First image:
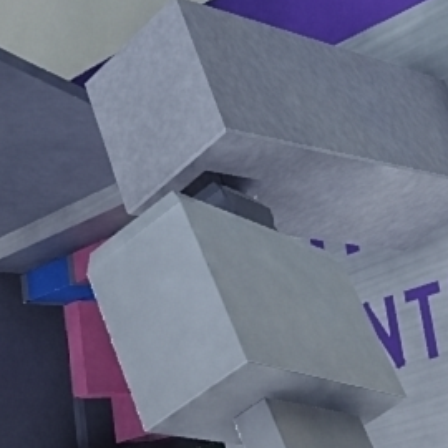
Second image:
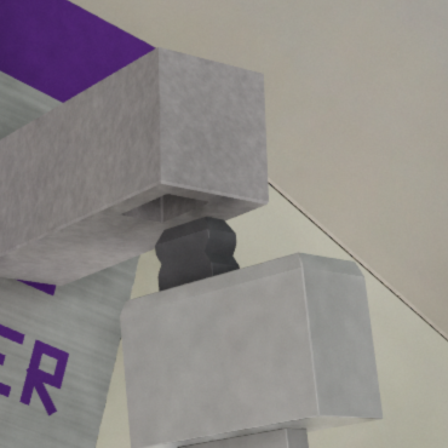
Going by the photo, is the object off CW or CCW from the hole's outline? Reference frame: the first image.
It's off 11° CW.
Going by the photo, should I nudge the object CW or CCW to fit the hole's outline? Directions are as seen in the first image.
Nudge it 11° CCW.
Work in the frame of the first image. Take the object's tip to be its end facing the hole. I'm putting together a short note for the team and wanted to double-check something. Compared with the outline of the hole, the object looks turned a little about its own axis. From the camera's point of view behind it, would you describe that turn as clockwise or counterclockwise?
Clockwise
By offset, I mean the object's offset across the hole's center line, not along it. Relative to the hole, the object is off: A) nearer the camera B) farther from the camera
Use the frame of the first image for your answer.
A
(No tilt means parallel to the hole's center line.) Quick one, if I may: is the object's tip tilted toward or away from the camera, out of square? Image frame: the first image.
Away
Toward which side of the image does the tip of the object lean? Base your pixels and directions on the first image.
Left
